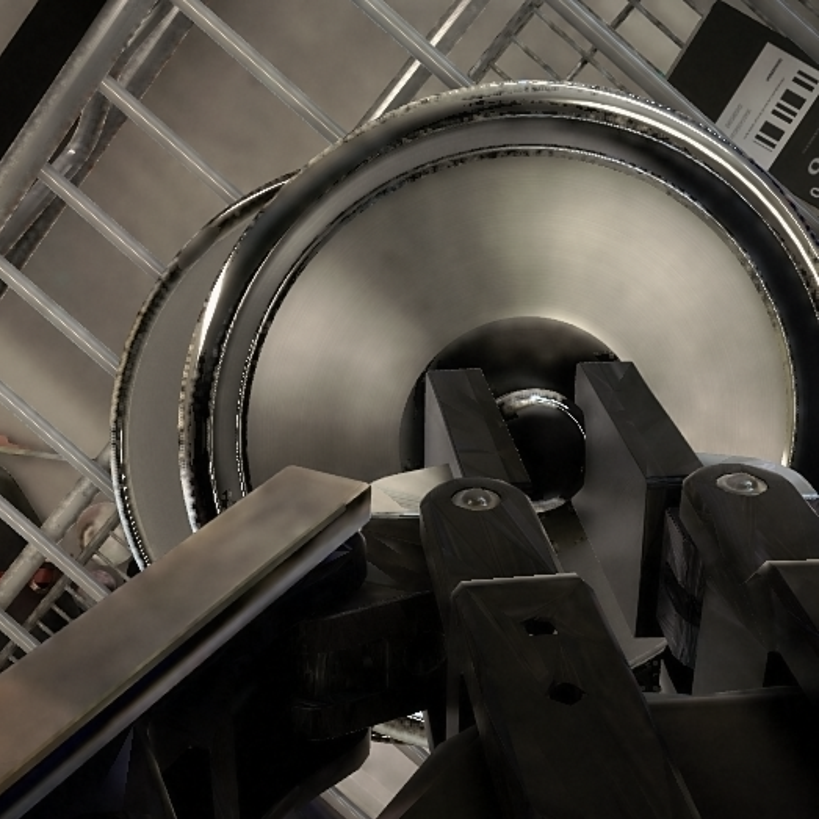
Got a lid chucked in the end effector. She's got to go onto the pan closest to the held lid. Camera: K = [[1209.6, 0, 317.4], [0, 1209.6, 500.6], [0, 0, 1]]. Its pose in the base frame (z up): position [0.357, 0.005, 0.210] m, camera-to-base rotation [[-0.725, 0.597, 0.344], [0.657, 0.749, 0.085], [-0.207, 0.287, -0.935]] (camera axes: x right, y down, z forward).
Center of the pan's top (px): [396, 471]
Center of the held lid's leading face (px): [517, 436]
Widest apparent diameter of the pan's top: 613 px
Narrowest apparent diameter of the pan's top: 586 px
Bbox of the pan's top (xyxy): [109, 156, 716, 748]
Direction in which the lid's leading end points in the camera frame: [-0.04, -0.24, 0.97]
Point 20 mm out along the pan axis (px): [376, 508]
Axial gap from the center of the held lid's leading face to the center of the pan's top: 11.0 mm
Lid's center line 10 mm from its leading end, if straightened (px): [513, 453]
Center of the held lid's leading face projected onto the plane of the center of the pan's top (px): [520, 419]
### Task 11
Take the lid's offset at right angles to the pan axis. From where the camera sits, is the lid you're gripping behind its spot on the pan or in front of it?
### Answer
In front
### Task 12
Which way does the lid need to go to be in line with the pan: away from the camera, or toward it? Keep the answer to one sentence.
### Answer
It needs to go away from the camera.
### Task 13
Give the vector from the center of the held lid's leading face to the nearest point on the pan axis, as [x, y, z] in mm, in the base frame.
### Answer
[20.7, -5.9, 0.0]
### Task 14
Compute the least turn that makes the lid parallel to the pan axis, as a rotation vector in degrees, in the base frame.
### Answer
[7, 13, 0]
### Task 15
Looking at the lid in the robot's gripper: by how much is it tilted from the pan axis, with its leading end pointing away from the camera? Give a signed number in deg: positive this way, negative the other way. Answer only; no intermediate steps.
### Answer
8
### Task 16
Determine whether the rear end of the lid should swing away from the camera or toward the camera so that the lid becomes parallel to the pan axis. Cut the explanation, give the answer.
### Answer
Away
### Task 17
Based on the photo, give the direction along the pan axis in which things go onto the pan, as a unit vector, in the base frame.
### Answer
[0.00, 0.00, -1.00]
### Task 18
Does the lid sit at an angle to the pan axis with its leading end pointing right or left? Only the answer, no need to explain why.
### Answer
Left
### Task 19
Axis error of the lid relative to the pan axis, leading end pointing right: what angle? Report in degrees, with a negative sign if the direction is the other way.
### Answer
-12
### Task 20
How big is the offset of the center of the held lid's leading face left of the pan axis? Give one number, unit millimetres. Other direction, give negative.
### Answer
-15.1
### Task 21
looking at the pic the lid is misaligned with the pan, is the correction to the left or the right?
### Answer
to the left
